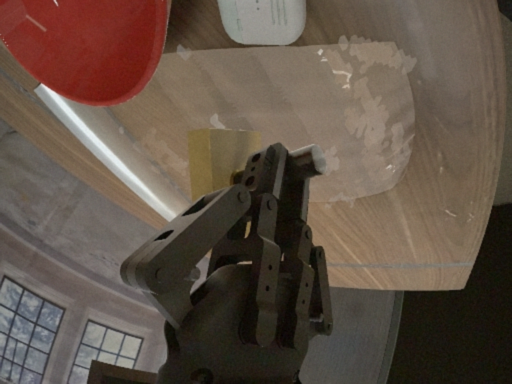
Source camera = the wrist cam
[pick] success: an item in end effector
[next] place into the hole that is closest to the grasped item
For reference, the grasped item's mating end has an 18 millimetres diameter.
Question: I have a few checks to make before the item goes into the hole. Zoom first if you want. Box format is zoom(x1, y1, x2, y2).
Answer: zoom(190, 110, 330, 250)
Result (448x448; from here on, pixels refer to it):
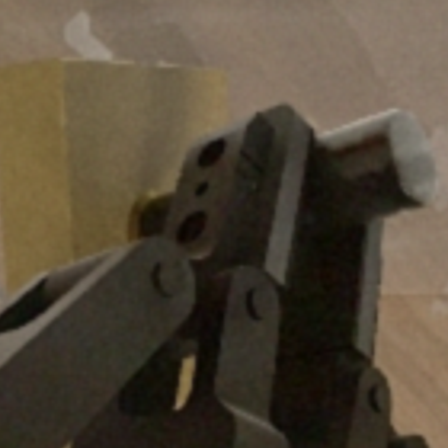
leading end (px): (166, 236)
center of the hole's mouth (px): (152, 235)
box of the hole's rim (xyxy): [126, 190, 175, 280]
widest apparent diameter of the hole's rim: 90 px
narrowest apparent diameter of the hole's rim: 49 px
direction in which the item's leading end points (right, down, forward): [-0.74, 0.21, 0.63]
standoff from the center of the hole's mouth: 4 mm
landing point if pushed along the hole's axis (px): (151, 235)
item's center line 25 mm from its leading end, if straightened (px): (270, 238)
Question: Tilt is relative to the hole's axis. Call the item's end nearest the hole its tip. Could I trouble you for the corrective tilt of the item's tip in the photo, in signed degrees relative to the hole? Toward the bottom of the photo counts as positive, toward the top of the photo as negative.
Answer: -14°
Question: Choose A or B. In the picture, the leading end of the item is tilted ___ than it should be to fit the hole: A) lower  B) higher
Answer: A
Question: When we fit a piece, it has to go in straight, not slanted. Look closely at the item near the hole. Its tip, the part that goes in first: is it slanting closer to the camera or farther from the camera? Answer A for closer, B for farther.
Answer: B
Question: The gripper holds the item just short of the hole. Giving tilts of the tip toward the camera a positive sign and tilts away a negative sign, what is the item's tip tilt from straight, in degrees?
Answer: -12°
